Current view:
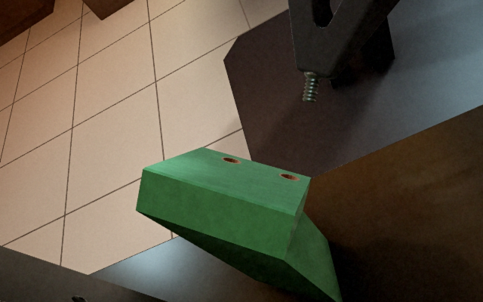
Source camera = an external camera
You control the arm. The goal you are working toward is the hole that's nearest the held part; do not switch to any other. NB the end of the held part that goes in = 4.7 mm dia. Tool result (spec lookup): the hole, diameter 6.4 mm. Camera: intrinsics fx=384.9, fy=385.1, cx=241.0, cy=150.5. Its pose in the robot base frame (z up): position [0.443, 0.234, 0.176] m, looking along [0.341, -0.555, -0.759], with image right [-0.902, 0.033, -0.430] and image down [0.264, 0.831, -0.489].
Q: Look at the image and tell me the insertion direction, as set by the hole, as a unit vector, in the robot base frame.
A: [0.52, 0.68, -0.52]
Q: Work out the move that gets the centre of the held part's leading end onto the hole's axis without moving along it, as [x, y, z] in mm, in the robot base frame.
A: [0.5, -2.8, -3.1]
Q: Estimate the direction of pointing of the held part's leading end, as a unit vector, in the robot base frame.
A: [0.47, 0.71, -0.52]
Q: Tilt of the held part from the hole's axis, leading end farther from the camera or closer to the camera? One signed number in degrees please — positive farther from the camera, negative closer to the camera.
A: -1.9
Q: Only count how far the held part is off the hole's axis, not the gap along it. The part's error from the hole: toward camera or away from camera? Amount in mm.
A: Toward camera, 4 mm.
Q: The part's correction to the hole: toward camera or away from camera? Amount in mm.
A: Away from camera, 4 mm.
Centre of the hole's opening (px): (289, 176)
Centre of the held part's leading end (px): (308, 101)
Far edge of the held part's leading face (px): (308, 101)
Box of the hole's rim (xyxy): [280, 173, 297, 179]
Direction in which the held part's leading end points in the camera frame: [-0.17, 0.97, 0.16]
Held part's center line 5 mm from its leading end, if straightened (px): (312, 87)
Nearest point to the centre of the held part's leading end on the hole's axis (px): (308, 101)
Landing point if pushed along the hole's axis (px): (288, 179)
